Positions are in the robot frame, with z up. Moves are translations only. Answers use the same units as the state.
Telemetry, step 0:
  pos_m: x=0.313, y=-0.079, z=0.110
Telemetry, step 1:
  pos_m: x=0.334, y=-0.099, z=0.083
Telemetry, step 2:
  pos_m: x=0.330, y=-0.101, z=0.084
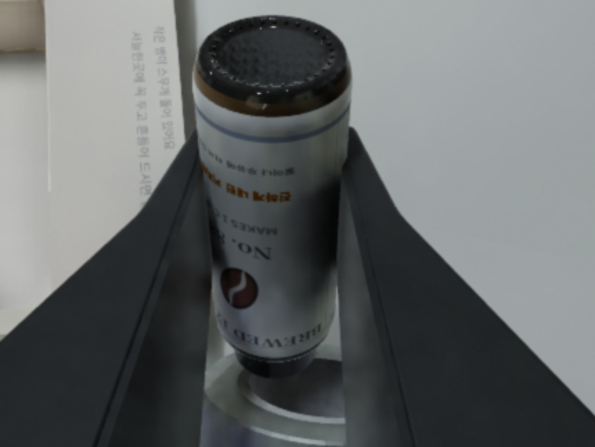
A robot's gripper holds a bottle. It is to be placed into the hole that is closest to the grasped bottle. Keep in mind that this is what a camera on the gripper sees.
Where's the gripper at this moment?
x=0.330, y=-0.101, z=0.084
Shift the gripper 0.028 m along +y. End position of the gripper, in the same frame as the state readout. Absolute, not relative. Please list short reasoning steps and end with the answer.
Now at x=0.330, y=-0.101, z=0.084
Move by x=0.000, y=0.028, z=0.000
x: 0.330 + 0.000 = 0.330
y: -0.101 + 0.028 = -0.073
z: 0.084 + 0.000 = 0.084
Answer: x=0.330, y=-0.073, z=0.084
